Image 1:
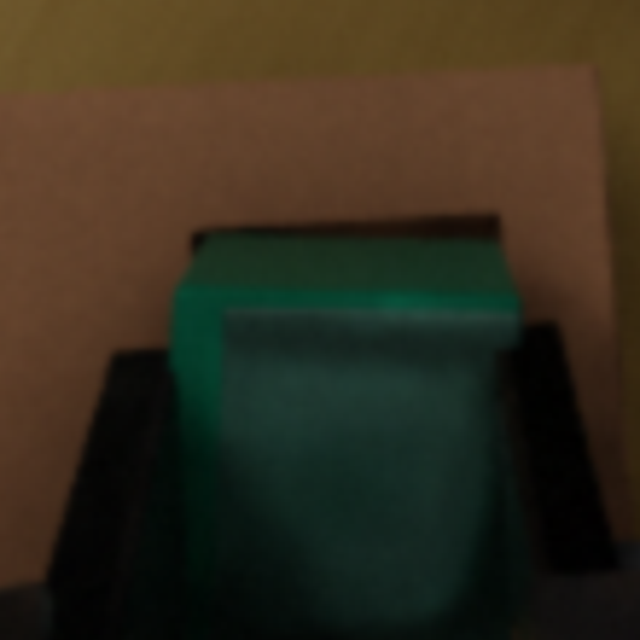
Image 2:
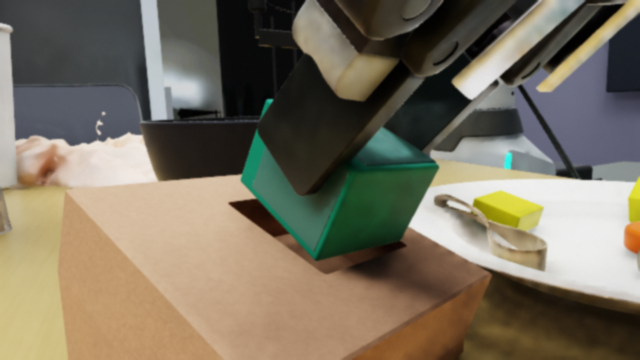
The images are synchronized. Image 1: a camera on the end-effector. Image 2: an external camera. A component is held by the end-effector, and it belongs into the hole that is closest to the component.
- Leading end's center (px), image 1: (349, 392)
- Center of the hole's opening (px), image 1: (354, 390)
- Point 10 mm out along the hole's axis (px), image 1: (354, 405)
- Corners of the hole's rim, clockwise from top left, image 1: (189, 230), (503, 212), (524, 554), (195, 580)
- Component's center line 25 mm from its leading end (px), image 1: (342, 479)
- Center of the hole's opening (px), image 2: (319, 224)
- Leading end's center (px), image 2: (320, 211)
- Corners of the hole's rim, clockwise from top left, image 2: (226, 202), (315, 190), (408, 245), (325, 275)
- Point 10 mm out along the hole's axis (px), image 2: (329, 192)
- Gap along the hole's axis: 0.0039 m
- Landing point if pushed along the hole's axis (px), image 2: (317, 224)
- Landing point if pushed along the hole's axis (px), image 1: (349, 386)
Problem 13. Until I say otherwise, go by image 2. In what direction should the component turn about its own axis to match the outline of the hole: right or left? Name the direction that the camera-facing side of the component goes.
Right
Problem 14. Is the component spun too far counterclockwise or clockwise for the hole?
Clockwise
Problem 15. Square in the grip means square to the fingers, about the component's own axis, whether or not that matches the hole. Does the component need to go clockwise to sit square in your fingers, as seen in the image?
No
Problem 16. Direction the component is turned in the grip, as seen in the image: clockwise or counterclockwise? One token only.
clockwise
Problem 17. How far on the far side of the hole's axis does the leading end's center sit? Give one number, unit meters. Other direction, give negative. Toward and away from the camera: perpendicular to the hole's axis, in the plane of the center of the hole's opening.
-0.0002
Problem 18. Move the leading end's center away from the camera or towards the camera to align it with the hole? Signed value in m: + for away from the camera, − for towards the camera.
0.0002
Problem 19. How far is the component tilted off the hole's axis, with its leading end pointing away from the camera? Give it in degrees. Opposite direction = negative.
6
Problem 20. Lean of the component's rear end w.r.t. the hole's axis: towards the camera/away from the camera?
Towards
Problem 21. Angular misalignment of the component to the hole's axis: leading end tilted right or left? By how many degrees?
Left, 6°
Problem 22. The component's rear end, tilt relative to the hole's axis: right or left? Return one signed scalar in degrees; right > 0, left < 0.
6
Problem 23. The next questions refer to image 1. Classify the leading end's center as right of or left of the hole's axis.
Left
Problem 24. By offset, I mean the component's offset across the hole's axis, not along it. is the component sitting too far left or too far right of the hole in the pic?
too far left
